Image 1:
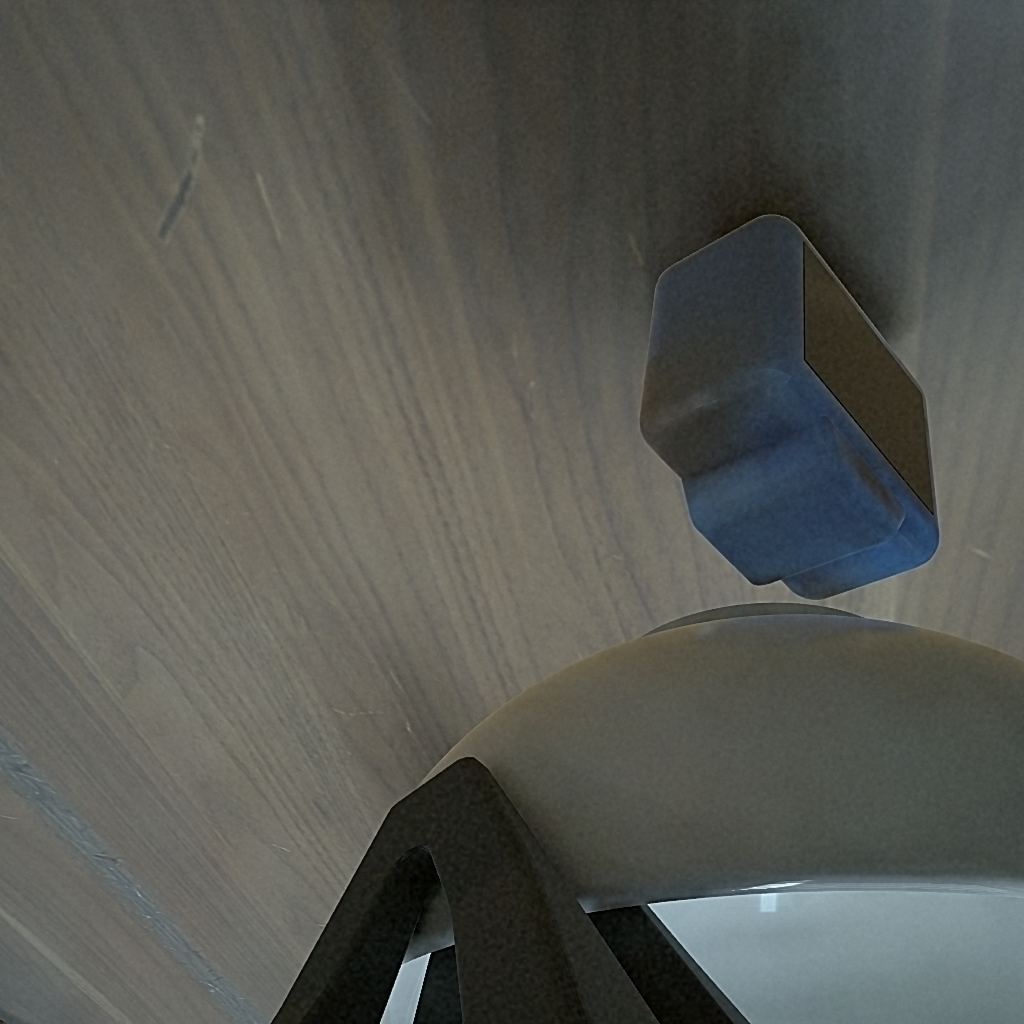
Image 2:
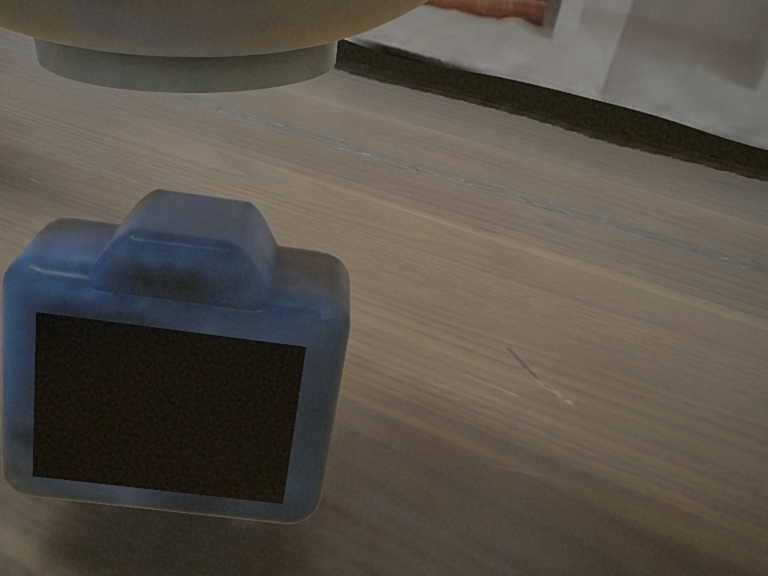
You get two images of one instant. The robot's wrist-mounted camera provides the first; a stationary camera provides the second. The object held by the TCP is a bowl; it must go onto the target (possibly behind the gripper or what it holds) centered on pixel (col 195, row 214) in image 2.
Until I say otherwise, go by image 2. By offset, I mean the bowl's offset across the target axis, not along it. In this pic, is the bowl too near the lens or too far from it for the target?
Too far
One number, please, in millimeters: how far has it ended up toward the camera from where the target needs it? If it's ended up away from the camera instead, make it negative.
-10.3 mm
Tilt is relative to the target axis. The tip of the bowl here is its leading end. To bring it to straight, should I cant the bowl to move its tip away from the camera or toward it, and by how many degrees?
Tip toward the camera, 3°
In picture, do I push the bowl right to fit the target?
Yes
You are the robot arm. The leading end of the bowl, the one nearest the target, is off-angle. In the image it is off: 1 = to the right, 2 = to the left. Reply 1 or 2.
1
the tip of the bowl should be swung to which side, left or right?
left
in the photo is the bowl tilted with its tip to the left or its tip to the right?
right
